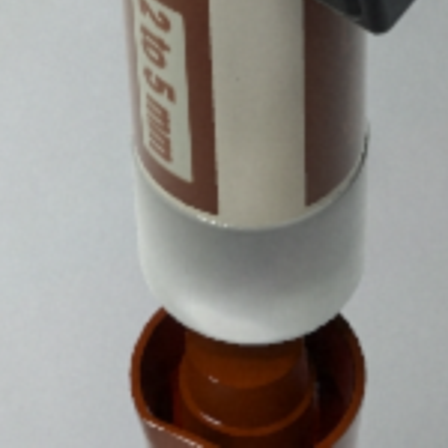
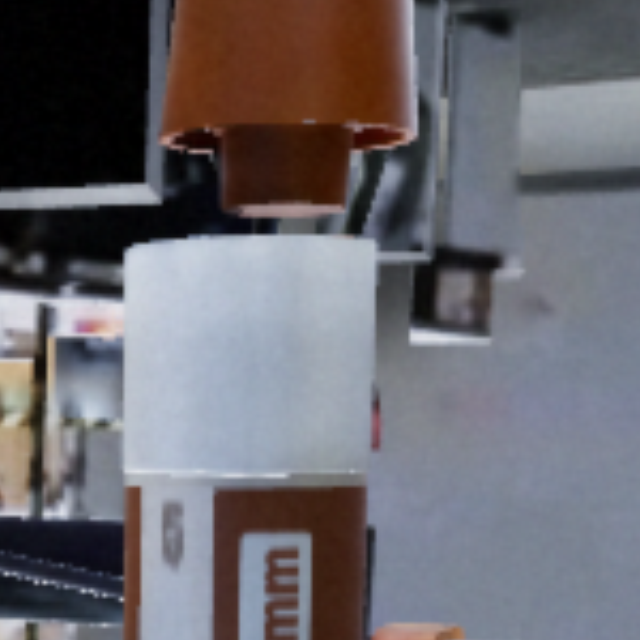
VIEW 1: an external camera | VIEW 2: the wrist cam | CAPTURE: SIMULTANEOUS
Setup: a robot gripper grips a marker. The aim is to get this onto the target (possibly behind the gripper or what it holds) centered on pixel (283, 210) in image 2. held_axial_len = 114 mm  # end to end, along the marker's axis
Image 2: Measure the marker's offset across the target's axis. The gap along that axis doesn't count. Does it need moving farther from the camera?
Yes.

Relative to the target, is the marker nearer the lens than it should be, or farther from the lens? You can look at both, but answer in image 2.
Nearer

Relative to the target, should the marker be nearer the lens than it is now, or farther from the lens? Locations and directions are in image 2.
Farther

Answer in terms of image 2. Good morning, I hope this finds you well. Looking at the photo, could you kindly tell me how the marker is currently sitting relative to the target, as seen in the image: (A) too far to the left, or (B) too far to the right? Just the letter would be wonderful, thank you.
A

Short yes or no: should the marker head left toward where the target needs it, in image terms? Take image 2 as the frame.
No
